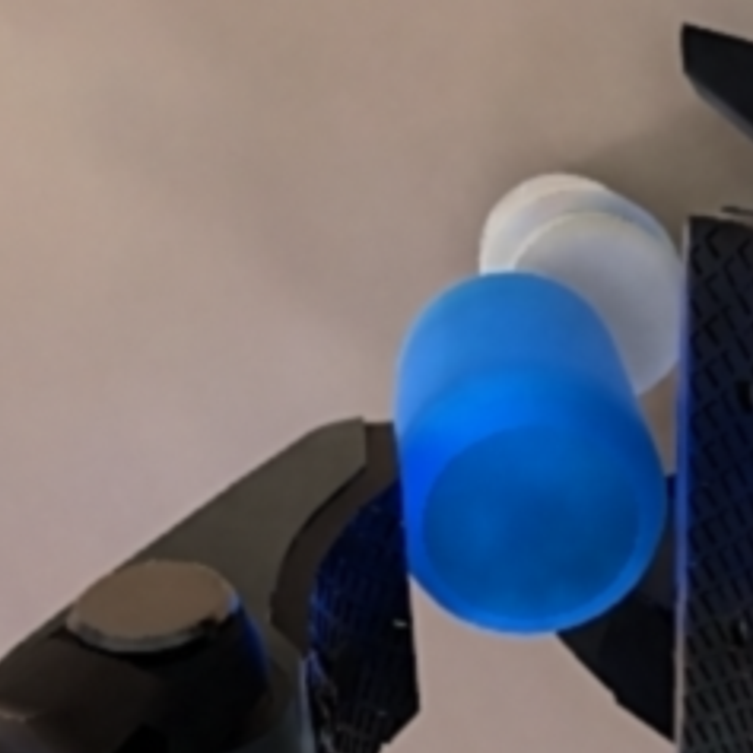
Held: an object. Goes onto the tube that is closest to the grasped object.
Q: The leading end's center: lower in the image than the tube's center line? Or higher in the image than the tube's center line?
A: Lower
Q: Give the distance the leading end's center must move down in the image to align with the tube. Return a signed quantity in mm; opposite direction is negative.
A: -6.3
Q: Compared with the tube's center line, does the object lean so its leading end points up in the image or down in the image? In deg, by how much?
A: 7° up
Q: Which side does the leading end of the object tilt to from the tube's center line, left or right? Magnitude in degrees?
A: 1° left
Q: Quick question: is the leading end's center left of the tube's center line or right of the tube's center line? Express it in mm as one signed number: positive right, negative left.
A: -10.6
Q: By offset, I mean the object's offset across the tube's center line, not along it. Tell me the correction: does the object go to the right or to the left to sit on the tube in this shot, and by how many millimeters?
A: To the right, 10.6 millimeters
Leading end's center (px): (508, 378)
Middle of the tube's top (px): (599, 314)
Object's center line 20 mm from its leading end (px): (519, 450)
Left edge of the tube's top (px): (503, 315)
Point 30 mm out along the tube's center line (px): (635, 369)
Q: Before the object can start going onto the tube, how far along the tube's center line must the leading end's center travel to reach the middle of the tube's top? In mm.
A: Can't tell exactly from nearly end-on: roughly 0 to 9 mm. A side view would help.
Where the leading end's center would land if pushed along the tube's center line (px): (507, 368)
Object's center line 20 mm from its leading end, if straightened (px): (515, 424)
